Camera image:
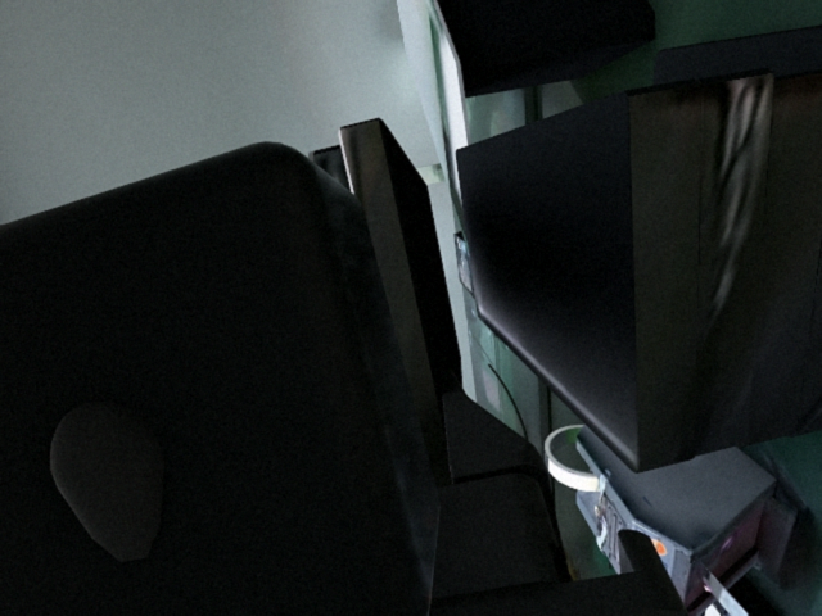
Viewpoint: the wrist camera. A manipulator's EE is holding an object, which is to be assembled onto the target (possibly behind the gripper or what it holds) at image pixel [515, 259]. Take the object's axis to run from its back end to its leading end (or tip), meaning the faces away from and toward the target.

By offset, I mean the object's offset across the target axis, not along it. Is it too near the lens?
Yes

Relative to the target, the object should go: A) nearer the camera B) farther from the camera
B

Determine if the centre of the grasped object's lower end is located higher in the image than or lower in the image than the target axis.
lower

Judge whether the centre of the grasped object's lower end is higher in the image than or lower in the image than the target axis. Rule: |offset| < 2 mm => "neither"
lower

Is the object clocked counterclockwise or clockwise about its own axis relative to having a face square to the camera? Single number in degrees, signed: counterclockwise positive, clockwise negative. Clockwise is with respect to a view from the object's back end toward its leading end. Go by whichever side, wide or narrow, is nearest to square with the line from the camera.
-9

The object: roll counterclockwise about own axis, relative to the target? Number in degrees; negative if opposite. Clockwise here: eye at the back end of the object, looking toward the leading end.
7

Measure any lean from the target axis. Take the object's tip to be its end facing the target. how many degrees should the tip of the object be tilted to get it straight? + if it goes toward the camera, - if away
-12°

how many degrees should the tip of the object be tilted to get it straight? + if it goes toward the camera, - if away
-12°

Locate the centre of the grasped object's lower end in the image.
(441, 297)

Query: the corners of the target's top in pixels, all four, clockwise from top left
(454, 149), (628, 86), (639, 481), (477, 317)

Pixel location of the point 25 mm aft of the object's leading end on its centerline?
(401, 305)

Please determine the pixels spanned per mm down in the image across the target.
1.5

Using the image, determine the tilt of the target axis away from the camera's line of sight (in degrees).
71°

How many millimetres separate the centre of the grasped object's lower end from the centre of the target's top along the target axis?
55.9 mm

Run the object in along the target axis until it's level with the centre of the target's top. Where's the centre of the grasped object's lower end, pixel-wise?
(529, 279)

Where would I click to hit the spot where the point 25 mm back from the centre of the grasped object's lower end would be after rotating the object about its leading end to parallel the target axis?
(401, 306)

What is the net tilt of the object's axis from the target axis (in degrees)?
12°
